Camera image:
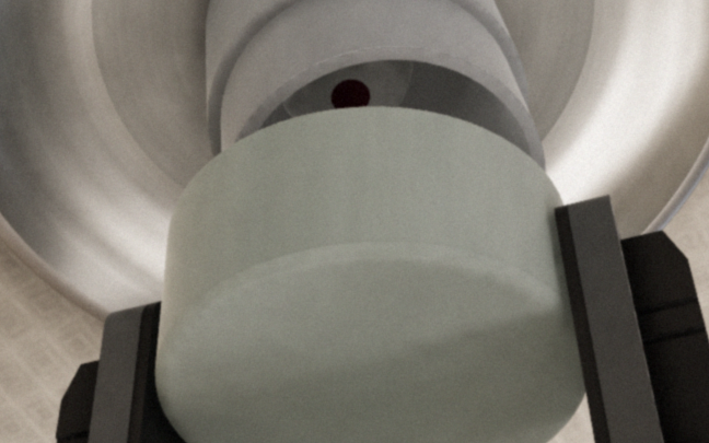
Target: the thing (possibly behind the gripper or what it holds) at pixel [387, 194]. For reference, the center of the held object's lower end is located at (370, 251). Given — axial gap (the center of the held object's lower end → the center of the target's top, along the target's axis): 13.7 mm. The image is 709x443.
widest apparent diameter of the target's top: 325 px
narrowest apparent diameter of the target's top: 269 px
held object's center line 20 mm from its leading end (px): (375, 378)
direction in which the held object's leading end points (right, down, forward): [-0.07, -0.76, 0.64]
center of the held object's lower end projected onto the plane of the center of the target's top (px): (359, 195)
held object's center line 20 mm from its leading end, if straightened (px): (389, 348)
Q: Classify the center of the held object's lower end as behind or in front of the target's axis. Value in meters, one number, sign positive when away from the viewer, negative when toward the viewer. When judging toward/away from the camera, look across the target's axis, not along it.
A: -0.0008
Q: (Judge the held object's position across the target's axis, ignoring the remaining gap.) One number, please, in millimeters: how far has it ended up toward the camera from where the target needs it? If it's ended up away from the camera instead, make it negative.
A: +0.8 mm
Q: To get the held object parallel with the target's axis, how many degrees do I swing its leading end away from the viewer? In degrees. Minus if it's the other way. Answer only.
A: 14
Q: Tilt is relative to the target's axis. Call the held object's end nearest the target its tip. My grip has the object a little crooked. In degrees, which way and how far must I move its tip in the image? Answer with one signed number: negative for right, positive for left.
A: 7°
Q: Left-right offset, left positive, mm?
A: 3.8 mm
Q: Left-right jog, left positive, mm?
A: -3.8 mm
